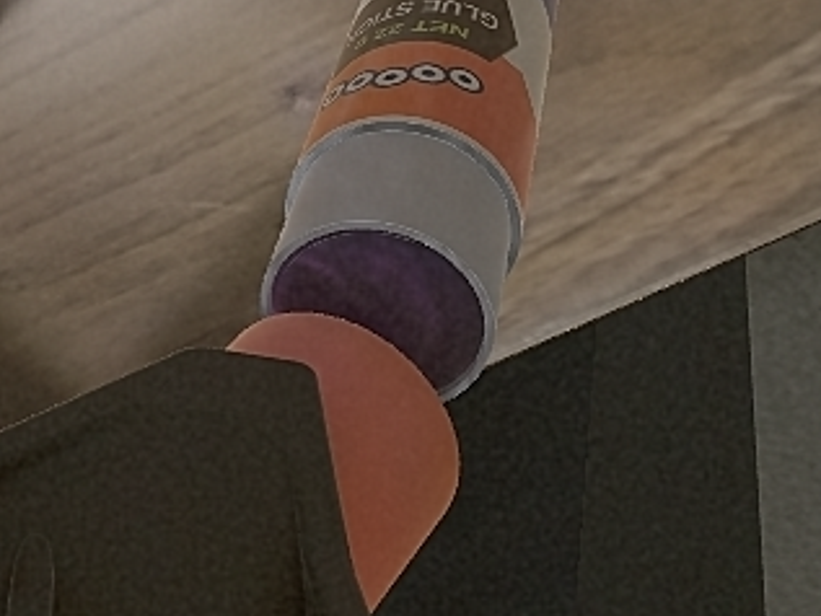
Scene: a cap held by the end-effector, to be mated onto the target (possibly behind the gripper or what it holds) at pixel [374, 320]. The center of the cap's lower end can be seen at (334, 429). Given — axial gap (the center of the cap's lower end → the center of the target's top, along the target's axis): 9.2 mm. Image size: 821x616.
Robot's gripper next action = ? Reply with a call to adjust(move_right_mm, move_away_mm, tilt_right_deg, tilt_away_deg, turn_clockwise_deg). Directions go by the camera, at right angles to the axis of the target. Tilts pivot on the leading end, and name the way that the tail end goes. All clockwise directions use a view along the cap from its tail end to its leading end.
adjust(1.0, -7.7, 16, 1, 0)
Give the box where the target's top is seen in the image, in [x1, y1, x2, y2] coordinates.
[258, 221, 495, 413]
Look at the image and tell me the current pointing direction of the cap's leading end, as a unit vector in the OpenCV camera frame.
[0.54, -0.39, 0.74]
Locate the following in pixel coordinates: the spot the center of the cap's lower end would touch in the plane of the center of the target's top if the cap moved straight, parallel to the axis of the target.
(350, 373)
